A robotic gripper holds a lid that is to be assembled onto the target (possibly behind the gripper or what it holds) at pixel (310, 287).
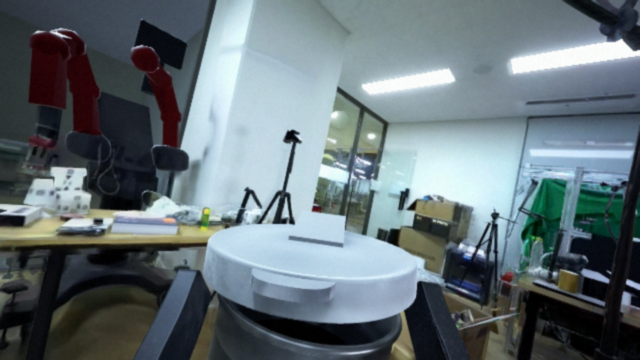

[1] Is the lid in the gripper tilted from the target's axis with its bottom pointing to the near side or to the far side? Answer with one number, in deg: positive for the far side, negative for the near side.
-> -0.2
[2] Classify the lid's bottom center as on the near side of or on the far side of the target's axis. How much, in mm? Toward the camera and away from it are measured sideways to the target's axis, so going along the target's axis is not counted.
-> near side, 7.2 mm
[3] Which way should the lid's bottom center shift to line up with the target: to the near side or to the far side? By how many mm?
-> far side, 7.2 mm
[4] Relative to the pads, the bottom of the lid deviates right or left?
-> left
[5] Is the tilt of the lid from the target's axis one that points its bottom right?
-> yes
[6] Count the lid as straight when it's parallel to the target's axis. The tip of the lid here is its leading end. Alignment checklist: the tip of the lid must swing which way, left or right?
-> left
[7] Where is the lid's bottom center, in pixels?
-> x=311, y=270
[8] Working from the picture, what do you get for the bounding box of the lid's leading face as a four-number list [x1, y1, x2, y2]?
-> [203, 244, 415, 327]
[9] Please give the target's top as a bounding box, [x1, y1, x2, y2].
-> [218, 256, 401, 350]
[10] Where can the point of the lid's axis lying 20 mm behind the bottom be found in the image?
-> x=316, y=225
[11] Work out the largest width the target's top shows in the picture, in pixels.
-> 189 px
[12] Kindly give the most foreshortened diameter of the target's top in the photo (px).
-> 85 px
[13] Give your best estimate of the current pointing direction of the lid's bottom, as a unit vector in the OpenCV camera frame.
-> [-0.12, 0.99, -0.04]
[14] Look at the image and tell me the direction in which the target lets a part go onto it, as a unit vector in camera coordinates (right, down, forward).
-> [-0.20, 0.98, -0.03]
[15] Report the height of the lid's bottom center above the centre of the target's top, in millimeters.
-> 10.3 mm
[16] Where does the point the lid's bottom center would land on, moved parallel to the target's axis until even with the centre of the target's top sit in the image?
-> x=306, y=293
